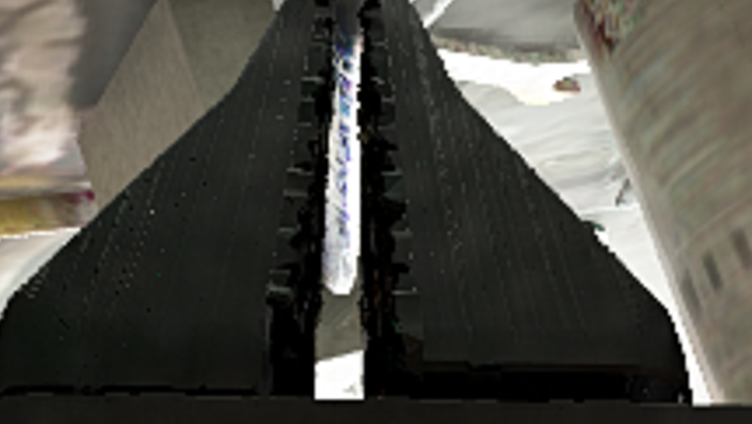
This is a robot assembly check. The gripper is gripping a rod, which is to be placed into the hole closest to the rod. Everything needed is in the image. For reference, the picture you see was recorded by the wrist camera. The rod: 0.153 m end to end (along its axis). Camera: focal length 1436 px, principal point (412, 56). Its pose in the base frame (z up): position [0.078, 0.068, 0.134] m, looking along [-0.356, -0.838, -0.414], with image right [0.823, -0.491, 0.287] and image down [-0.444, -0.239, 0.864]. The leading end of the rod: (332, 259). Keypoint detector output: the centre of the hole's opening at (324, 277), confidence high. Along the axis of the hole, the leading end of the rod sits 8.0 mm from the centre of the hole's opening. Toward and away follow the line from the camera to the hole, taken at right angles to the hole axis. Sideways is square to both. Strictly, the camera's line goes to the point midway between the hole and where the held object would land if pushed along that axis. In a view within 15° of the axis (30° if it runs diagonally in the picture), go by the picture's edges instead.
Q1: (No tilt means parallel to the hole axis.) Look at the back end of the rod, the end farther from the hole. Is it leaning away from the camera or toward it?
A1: Toward it

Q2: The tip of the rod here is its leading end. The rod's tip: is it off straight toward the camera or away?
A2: Away, by 16°.

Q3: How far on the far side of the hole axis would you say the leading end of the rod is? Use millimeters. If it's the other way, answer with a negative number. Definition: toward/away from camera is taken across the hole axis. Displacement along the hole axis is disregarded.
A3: -1.5

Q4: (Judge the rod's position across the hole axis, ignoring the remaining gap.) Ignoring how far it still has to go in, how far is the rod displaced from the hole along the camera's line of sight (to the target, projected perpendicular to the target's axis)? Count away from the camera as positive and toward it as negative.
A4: -1.5 mm

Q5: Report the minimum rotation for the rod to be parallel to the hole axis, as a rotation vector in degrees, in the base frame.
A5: [2, -3, -22]

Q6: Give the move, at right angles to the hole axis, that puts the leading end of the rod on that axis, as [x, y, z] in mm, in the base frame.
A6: [1.0, -1.6, 0.1]

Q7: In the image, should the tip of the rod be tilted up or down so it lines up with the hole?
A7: up

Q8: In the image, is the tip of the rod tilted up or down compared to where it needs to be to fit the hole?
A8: down

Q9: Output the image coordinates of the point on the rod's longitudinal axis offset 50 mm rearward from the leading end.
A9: (342, 117)

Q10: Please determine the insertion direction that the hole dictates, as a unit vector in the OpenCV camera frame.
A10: [-0.44, 0.50, 0.75]

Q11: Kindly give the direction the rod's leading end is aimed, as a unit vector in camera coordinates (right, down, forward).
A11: [-0.07, 0.51, 0.86]

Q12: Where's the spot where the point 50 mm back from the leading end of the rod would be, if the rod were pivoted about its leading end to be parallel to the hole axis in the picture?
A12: (473, 118)

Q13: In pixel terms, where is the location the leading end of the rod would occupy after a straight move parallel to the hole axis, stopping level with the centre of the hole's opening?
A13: (314, 278)
